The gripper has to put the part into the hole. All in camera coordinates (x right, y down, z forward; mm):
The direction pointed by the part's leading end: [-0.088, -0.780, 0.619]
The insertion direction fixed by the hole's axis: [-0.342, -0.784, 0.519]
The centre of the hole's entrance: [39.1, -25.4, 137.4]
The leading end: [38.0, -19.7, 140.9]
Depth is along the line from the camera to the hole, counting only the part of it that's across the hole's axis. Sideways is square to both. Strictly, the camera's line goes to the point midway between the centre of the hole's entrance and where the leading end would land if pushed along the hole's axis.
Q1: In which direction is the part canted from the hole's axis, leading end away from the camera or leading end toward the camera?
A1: Away
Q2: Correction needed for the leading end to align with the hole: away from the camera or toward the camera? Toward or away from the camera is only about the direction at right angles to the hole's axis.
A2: Toward
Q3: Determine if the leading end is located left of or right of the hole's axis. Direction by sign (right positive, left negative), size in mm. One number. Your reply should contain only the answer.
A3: -5.0
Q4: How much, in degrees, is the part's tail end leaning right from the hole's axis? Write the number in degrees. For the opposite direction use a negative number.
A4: -10
